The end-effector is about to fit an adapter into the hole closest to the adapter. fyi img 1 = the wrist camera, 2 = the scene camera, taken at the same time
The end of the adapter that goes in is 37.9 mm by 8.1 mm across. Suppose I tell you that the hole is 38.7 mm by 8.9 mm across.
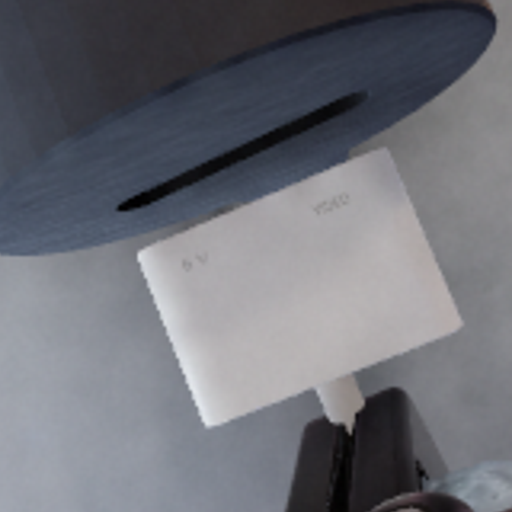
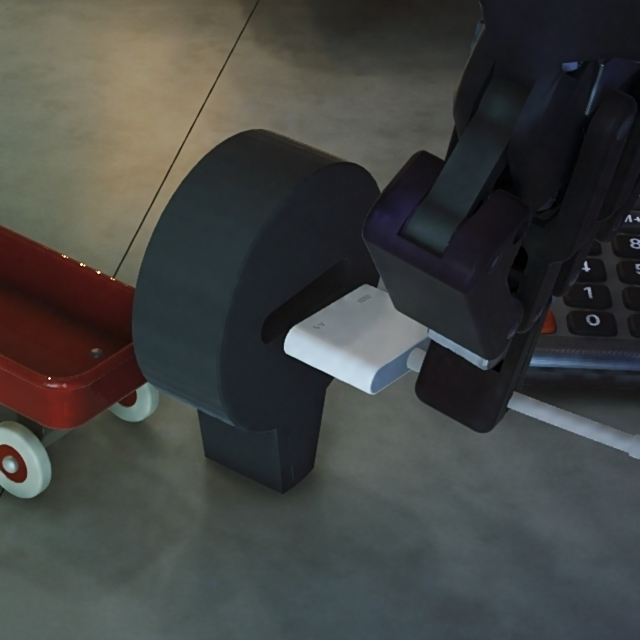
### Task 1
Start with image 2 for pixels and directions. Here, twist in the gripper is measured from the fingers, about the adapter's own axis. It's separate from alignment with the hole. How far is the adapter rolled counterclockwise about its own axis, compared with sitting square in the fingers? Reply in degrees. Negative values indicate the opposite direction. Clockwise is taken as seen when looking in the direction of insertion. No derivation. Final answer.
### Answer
-7.8
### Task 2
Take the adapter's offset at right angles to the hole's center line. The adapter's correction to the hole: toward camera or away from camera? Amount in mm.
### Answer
Toward camera, 1 mm.
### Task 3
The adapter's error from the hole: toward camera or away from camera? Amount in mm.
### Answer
Away from camera, 1 mm.
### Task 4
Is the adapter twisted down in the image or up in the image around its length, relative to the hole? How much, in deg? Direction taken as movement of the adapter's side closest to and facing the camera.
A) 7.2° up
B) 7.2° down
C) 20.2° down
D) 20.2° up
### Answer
A
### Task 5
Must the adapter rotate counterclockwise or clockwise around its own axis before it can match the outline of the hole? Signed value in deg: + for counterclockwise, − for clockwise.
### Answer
+7.2
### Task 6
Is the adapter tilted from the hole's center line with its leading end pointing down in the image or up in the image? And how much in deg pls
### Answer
Up, 1.5°
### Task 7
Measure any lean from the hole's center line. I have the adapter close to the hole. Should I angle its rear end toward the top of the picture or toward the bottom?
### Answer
Top
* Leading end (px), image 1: (259, 202)
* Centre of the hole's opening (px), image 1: (239, 154)
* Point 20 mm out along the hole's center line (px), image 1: (295, 289)
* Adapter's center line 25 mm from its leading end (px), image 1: (329, 370)
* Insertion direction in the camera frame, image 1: [-0.38, -0.92, 0.11]
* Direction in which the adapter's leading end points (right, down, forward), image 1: [-0.38, -0.92, 0.08]
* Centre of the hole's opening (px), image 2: (306, 300)
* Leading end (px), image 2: (327, 317)
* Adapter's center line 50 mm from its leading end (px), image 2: (494, 396)
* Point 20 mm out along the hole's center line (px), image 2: (371, 328)
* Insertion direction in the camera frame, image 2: [-0.82, -0.35, 0.46]
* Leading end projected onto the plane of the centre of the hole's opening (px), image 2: (305, 308)
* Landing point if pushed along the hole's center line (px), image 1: (241, 157)
